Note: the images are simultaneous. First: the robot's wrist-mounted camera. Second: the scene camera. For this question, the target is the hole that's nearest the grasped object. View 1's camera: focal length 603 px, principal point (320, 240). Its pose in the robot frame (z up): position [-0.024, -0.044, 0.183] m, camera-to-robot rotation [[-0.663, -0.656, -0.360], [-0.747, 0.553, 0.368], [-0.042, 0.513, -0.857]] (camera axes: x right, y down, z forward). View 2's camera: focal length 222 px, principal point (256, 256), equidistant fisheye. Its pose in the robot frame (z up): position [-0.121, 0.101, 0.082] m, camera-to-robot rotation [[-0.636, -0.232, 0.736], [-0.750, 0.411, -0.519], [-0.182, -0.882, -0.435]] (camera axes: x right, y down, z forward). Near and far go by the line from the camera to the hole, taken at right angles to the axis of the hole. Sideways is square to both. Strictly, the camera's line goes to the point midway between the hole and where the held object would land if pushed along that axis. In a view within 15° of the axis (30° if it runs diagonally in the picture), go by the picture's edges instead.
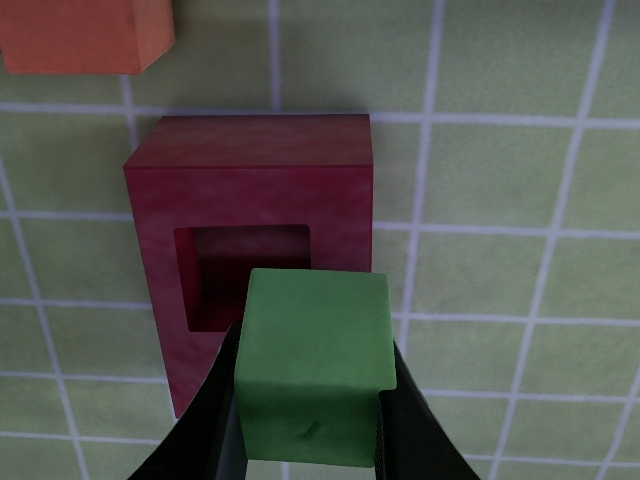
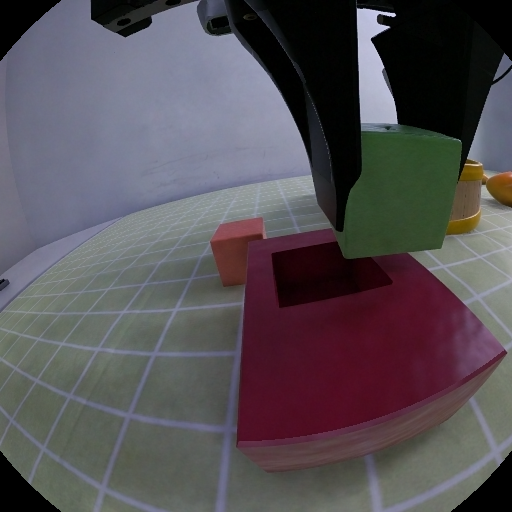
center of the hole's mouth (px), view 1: (245, 281)
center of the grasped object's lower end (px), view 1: (314, 316)
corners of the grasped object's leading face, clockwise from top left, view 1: (250, 264), (389, 274), (371, 362), (249, 354)
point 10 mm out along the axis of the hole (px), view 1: (240, 302)
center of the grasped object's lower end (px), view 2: (378, 225)
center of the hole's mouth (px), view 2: (324, 265)
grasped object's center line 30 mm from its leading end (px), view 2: (383, 139)
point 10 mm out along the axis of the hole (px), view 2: (322, 240)
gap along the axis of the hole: 1.34 cm
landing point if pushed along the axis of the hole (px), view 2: (377, 259)
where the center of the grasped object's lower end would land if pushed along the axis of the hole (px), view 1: (317, 288)
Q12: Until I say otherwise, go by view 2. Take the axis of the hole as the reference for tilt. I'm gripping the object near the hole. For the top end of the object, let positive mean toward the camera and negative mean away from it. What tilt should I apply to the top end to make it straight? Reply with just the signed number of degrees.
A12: -7
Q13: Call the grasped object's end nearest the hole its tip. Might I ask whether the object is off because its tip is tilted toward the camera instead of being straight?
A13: No
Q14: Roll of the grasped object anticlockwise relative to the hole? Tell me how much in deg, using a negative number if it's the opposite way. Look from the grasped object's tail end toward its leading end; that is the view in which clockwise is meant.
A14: -6
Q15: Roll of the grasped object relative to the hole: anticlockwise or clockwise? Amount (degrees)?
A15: clockwise, 6°
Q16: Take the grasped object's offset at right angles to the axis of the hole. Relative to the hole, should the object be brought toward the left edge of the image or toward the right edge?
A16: It should be brought toward the left edge.
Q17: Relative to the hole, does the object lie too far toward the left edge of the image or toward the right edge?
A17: It lies too far toward the right edge.
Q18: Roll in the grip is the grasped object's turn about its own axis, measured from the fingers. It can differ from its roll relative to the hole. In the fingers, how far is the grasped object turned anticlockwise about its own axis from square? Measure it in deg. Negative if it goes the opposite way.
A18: -7
